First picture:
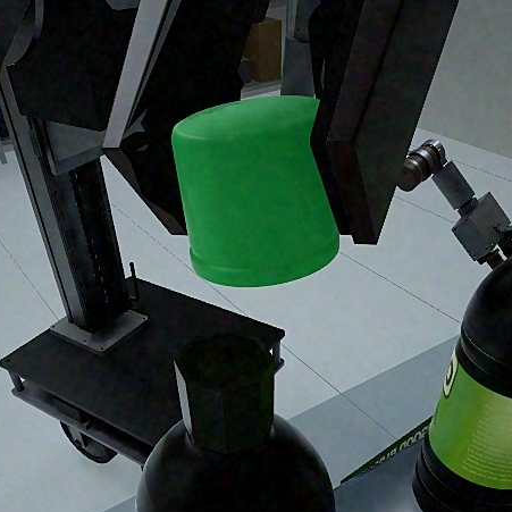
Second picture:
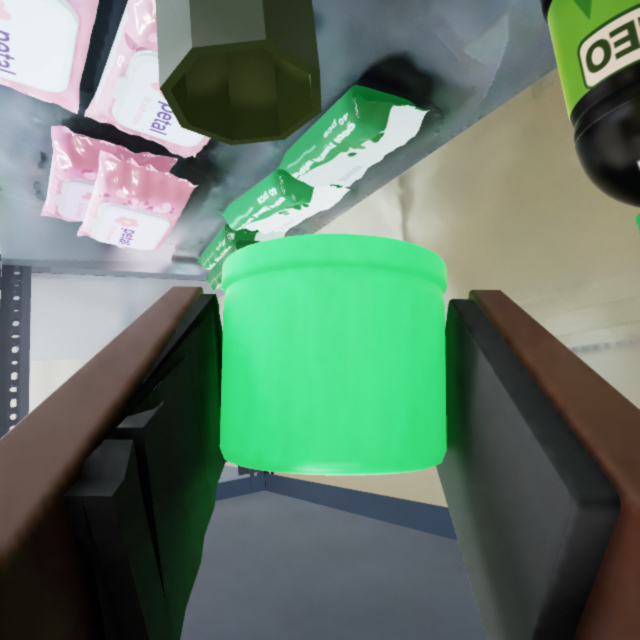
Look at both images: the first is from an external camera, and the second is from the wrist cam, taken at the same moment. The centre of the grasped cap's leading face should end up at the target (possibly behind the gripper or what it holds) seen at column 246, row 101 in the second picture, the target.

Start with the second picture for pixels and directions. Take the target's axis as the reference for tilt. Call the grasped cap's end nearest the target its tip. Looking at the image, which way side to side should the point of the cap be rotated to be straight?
Left
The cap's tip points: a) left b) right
b
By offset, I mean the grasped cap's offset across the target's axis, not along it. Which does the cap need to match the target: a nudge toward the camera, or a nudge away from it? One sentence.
It needs a nudge away from the camera.
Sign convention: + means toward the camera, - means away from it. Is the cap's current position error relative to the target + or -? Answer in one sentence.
The error is +.
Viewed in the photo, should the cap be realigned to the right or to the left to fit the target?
Left
